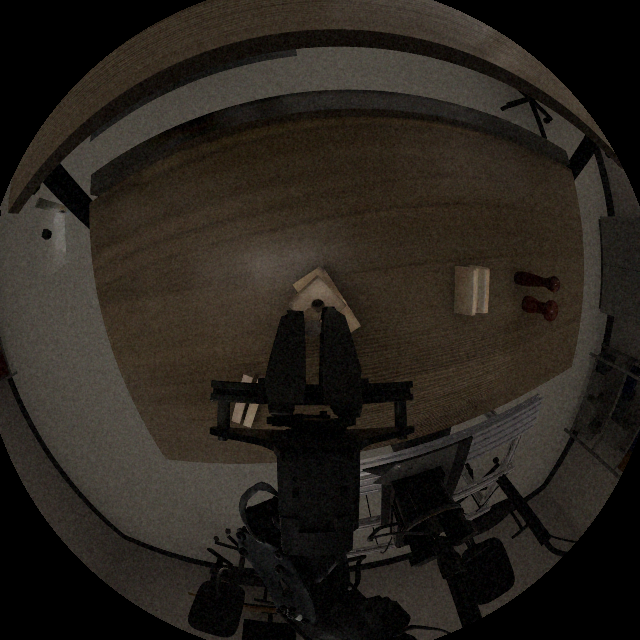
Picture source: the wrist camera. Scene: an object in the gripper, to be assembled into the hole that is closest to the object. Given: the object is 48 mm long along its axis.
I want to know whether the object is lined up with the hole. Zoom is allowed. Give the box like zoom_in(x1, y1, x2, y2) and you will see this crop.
zoom_in(250, 260, 350, 360)
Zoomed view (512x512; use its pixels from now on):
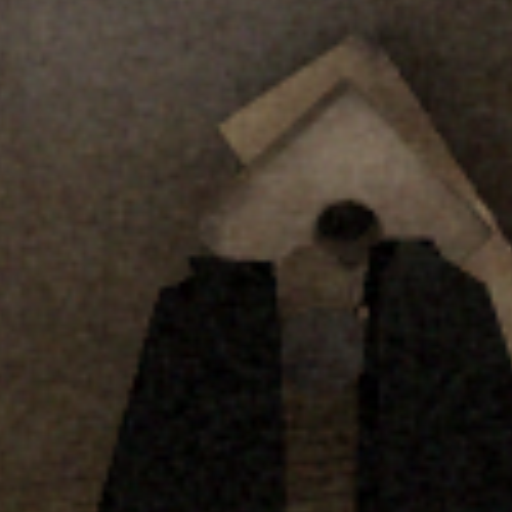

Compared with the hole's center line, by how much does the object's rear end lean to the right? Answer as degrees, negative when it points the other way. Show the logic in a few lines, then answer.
Leading end at [310, 277]
30 mm back along its center line: [316, 317]
If it were straight, that would be at [312, 336]
The difference has a component of 4.3 px to the right
At about 8.77 px/mm, that's 4.3 / 8.77 = 0.5 mm
Its rear end leans asin(0.5 / 30) = 1° that way, so its leading end points to the left
Answer: +1

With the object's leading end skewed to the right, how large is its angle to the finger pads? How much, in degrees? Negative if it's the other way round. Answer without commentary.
0

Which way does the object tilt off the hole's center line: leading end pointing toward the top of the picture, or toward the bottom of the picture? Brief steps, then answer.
Leading end at [310, 277]
30 mm back along its center line: [316, 317]
If it were straight, that would be at [312, 336]
The difference has a component of 18.5 px toward the top of the picture
At about 8.46 px/mm, that's 18.5 / 8.46 = 2.2 mm
Its rear end leans asin(2.2 / 30) = 4° that way, so its leading end points toward the bottom of the picture
Answer: Down

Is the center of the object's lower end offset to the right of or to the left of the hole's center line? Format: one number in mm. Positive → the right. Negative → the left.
-5.2

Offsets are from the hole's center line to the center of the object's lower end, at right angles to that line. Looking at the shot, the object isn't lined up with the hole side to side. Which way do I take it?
Right

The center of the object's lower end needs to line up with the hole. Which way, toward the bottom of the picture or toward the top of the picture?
Up

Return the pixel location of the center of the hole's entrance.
[347, 235]

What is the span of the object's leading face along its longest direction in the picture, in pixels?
67 px

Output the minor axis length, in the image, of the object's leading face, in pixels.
66 px

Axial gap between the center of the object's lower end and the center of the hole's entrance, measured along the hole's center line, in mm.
Hard to tell from nearly end-on: roughly 0 to 6 mm. A look from the side would settle it.

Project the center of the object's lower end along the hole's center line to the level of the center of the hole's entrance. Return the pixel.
[310, 275]
